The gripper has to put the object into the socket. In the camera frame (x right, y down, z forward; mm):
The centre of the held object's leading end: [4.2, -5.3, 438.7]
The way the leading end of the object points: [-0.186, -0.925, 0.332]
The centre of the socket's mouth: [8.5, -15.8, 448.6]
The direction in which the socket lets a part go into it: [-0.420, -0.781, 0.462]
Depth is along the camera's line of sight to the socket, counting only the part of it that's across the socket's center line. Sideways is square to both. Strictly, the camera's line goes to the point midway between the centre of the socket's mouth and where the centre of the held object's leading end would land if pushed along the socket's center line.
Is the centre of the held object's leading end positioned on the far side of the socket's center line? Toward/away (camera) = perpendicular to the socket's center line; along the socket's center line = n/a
No
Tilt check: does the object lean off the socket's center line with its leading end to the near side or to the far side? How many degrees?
6.9° to the near side
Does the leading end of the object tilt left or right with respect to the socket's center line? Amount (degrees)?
16.1° right
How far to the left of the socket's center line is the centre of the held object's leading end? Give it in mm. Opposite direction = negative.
8.6
